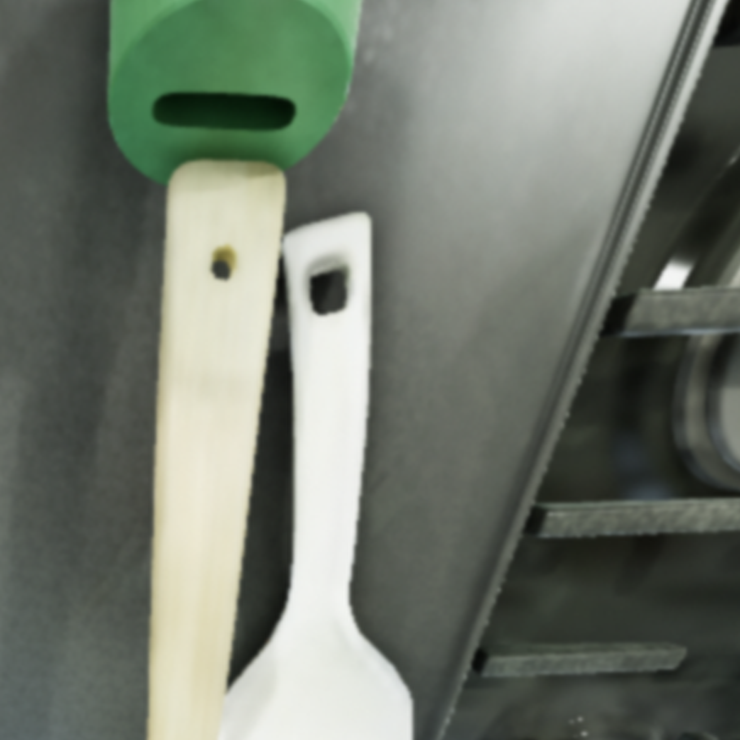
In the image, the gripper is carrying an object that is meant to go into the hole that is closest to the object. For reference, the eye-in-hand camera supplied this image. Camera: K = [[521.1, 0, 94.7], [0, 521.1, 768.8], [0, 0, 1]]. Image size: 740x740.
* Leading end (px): [228, 169]
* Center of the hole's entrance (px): [224, 111]
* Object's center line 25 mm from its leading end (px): [218, 308]
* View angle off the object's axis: 59 degrees
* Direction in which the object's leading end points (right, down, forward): [0.01, -0.95, -0.31]
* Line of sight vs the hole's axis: 58 degrees
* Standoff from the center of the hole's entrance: 1.8 mm
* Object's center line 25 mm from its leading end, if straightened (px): [216, 309]
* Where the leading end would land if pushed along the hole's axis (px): [229, 159]

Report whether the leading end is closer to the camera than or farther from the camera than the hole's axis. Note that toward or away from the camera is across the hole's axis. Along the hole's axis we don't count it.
Farther

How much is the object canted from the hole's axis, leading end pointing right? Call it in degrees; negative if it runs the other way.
-1

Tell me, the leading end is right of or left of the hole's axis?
Right

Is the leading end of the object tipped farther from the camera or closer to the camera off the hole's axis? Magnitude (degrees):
1 degree farther
